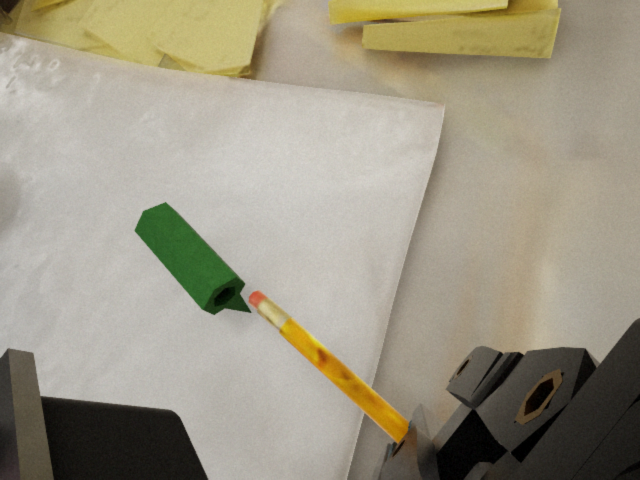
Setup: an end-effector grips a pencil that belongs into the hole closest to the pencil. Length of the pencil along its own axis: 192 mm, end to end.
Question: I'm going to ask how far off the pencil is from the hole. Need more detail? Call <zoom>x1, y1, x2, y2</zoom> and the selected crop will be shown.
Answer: <zoom>180, 230, 310, 360</zoom>
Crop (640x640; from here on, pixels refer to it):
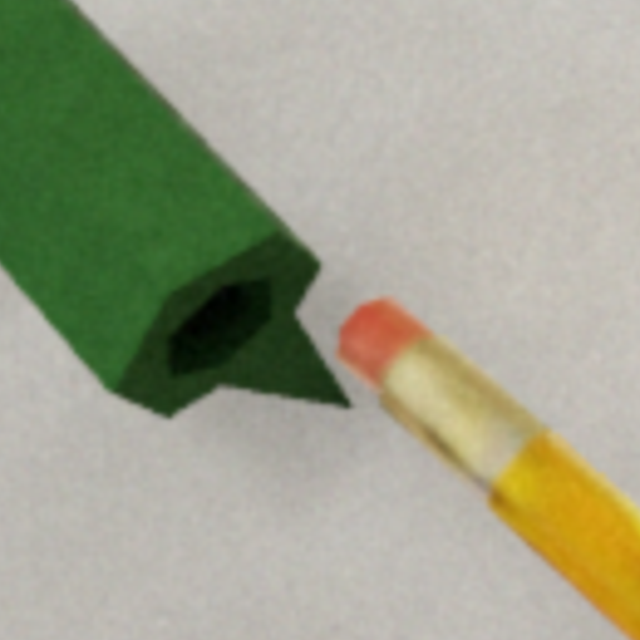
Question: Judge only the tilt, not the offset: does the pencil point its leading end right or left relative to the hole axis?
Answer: left
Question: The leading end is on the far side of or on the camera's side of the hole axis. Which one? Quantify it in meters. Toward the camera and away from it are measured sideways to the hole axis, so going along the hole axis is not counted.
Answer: camera's side, 0.0006 m
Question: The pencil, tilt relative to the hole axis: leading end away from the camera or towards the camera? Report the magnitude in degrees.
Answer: towards, 3.2 deg
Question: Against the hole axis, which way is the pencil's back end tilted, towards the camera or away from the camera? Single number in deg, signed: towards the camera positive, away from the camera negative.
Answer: -3.2
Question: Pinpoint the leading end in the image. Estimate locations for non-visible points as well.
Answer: (356, 320)
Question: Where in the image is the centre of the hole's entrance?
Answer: (221, 327)
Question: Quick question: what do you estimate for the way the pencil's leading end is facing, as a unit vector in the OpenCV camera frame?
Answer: [-0.74, -0.59, 0.32]
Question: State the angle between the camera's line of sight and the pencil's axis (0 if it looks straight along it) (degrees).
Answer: 69.1 deg
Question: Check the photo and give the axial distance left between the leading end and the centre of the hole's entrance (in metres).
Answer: 0.0082 m
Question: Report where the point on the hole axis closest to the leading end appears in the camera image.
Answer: (281, 393)
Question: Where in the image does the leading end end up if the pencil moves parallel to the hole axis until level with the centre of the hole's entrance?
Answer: (295, 255)
